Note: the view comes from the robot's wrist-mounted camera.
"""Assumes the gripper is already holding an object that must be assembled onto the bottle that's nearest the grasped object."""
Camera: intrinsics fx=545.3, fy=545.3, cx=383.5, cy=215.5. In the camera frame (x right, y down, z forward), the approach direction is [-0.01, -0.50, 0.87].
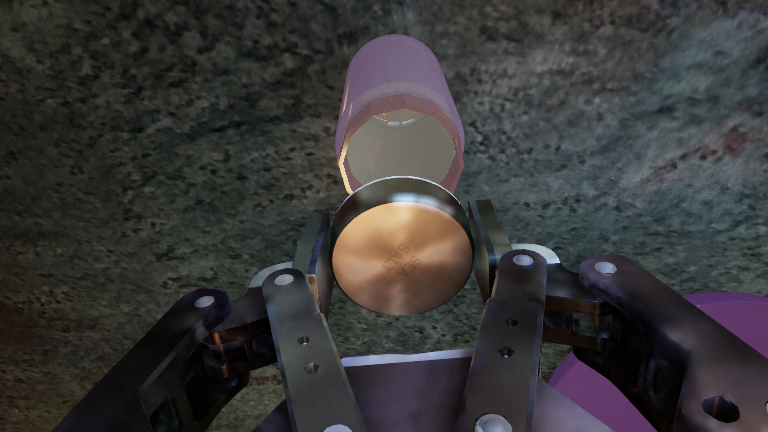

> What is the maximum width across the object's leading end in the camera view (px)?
138 px
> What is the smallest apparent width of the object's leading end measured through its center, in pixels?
114 px
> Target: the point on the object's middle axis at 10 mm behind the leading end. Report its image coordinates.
[401, 254]
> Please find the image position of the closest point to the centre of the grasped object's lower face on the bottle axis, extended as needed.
[402, 169]
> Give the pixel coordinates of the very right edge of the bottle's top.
[464, 159]
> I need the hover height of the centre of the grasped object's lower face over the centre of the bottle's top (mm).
3.7 mm
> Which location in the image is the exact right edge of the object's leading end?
[469, 230]
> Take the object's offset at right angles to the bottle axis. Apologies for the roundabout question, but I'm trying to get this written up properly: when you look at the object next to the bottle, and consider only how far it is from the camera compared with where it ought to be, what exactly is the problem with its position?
It's too far from the camera
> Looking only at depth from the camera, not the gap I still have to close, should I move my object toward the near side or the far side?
Toward the near side.
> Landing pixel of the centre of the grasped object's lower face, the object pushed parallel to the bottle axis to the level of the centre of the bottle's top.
[399, 230]
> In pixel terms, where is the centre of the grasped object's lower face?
[400, 236]
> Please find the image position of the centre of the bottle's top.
[401, 164]
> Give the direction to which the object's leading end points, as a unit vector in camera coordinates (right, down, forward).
[-0.03, -0.52, 0.85]
